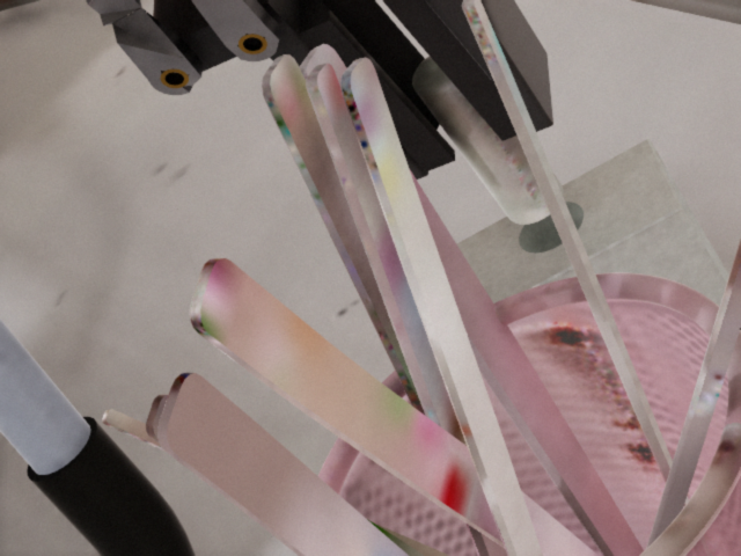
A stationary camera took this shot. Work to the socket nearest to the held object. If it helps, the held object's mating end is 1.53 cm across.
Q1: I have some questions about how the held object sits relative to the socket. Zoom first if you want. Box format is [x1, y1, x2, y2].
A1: [430, 20, 690, 280]
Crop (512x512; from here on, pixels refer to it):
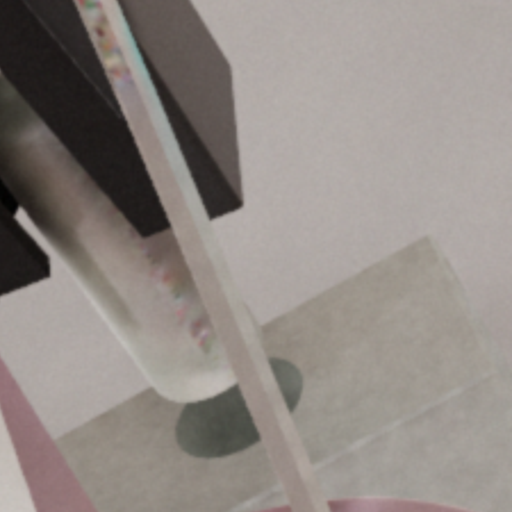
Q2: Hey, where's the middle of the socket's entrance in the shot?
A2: (238, 407)
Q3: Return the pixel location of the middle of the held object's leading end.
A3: (212, 364)
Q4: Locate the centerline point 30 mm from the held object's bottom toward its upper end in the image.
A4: (97, 194)
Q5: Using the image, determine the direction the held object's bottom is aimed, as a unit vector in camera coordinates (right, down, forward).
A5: [0.50, 0.64, 0.59]
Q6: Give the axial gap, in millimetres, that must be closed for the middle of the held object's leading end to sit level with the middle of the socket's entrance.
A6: 7.5 mm
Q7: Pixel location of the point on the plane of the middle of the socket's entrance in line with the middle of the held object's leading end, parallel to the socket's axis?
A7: (240, 407)
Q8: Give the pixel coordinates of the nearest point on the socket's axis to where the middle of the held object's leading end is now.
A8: (211, 364)
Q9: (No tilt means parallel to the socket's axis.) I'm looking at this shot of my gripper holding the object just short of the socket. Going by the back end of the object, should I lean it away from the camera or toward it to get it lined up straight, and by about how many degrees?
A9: Away from the camera, 4°
